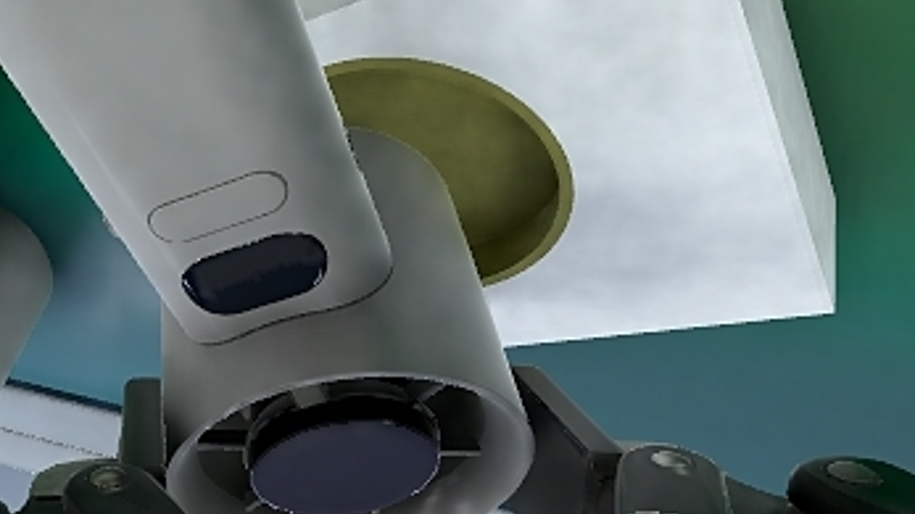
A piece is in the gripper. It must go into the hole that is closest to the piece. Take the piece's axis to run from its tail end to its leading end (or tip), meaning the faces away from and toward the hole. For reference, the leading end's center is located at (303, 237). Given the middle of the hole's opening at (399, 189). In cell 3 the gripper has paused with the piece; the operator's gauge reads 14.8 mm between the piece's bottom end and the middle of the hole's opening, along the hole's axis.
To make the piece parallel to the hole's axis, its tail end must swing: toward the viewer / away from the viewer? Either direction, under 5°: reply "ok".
Away
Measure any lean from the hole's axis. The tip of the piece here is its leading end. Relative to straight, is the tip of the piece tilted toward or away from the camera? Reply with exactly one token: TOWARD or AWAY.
AWAY
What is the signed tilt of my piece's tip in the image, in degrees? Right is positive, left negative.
-21.4°
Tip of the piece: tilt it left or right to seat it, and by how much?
Right by 21.4°
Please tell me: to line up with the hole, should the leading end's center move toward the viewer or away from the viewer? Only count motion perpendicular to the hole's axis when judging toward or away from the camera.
Toward
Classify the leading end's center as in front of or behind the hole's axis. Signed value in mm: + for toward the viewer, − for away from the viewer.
-4.1
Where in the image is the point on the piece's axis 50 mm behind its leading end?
(342, 460)
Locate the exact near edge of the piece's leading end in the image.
(329, 121)
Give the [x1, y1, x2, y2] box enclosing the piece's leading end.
[160, 121, 450, 328]
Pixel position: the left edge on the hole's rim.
(257, 147)
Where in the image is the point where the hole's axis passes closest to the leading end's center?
(382, 246)
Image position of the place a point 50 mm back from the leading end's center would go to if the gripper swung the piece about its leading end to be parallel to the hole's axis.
(223, 459)
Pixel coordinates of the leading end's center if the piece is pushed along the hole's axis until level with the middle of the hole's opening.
(323, 182)
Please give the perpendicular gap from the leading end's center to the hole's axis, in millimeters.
15.0 mm
